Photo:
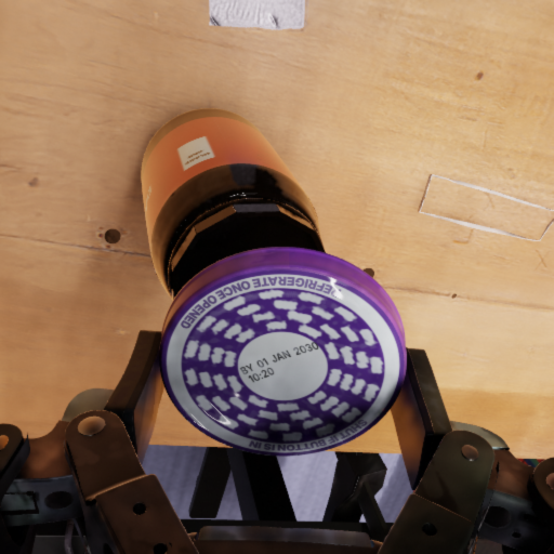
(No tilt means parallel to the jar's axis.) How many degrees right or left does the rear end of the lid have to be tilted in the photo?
14° right.
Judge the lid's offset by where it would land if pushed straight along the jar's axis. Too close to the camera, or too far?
Too close.
